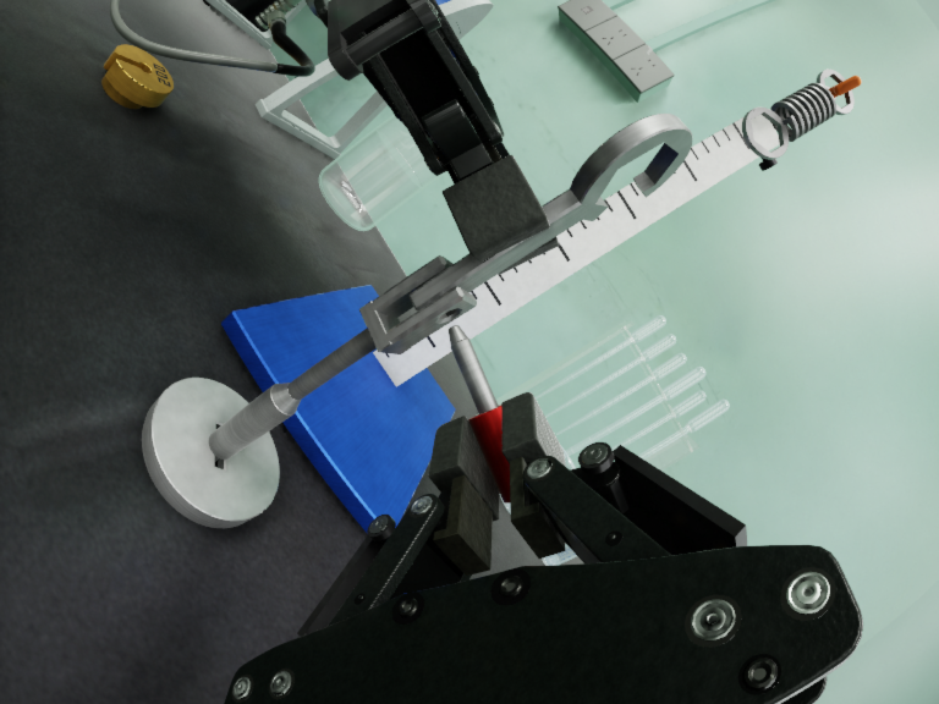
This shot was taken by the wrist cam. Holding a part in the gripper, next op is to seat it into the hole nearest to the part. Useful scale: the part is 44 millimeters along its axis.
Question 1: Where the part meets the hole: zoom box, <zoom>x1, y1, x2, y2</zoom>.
<zoom>390, 260, 570, 440</zoom>
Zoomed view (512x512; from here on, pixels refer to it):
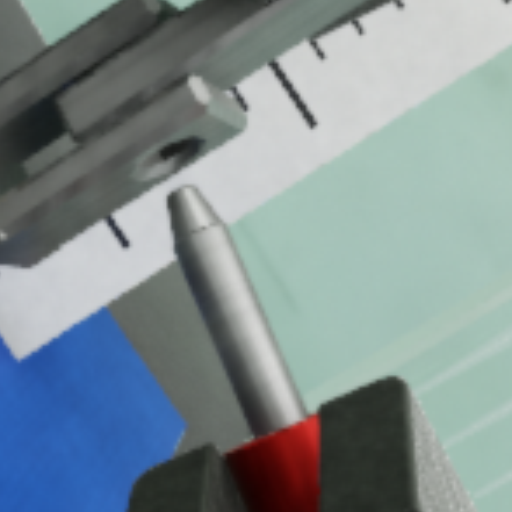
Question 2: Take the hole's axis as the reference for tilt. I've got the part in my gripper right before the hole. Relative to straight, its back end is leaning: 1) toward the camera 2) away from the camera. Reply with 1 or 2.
2
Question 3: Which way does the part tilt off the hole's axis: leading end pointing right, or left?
right
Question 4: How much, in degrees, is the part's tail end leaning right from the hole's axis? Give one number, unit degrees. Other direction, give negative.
-4
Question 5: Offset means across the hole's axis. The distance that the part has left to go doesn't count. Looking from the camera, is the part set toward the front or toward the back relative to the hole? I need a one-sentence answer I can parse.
It is set toward the front.
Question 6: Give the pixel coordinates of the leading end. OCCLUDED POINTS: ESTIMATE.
(179, 189)
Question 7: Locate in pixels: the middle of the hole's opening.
(167, 157)
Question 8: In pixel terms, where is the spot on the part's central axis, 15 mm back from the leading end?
(250, 353)
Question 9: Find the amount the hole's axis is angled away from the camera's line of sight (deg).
72
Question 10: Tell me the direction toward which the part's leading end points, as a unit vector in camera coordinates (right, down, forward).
[-0.39, -0.91, 0.12]
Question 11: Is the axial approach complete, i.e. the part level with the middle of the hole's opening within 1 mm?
no
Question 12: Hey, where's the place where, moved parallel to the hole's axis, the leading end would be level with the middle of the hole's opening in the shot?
(160, 151)
